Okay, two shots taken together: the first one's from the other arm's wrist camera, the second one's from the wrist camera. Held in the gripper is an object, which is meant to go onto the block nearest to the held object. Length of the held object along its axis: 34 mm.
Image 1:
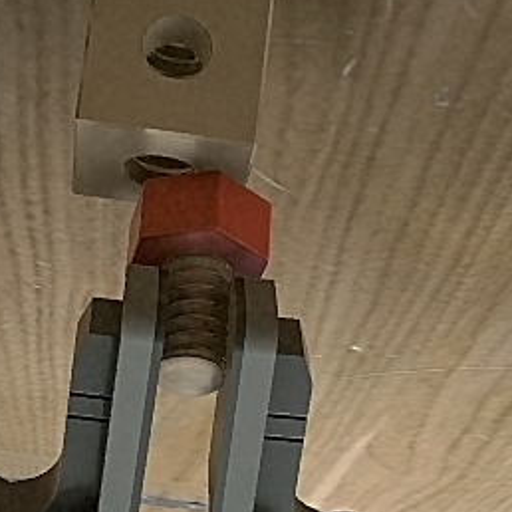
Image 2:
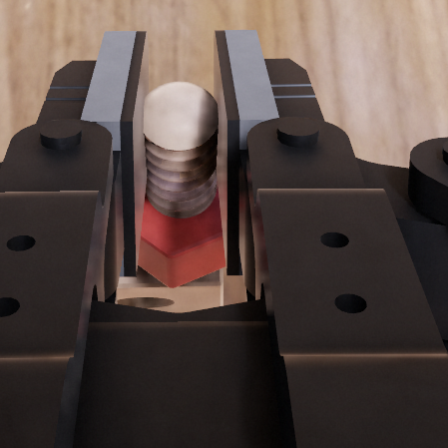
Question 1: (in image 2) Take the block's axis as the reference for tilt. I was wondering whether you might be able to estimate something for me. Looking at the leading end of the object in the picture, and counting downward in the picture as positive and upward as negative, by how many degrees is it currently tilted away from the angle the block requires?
+14°
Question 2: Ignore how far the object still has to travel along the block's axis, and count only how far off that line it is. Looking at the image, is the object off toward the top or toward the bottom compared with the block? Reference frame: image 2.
It's off toward the bottom of the image.
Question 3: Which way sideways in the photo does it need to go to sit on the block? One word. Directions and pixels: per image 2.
left
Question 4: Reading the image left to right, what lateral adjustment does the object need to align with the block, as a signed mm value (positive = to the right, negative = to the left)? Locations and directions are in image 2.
-7.8 mm
